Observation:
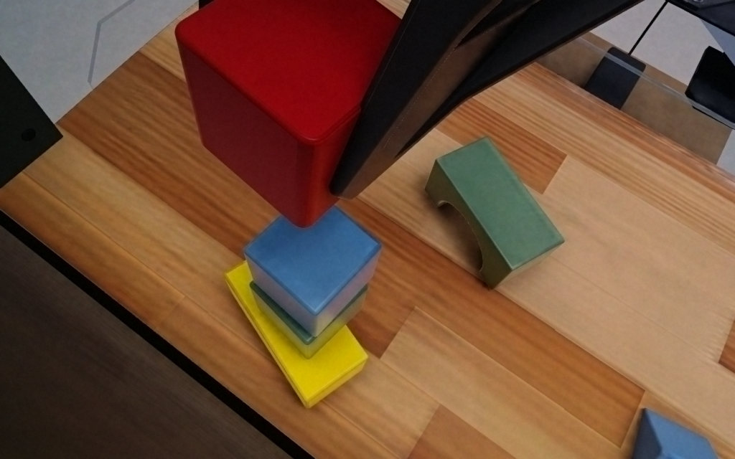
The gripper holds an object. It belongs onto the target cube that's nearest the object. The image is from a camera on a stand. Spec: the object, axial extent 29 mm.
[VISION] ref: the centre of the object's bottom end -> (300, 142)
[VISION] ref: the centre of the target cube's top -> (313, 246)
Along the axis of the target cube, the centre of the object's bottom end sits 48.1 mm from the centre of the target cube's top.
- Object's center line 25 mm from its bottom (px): (306, 55)
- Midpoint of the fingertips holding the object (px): (279, 145)
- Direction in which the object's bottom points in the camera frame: [-0.16, 0.41, 0.90]
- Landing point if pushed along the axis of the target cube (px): (304, 235)
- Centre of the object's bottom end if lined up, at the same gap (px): (312, 157)

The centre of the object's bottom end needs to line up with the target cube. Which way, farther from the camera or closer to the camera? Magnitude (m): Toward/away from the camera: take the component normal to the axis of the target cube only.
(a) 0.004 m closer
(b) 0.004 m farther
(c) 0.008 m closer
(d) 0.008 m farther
a

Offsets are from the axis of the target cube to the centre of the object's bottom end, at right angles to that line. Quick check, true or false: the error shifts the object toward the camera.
False

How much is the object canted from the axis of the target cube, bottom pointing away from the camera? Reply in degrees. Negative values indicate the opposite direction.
0
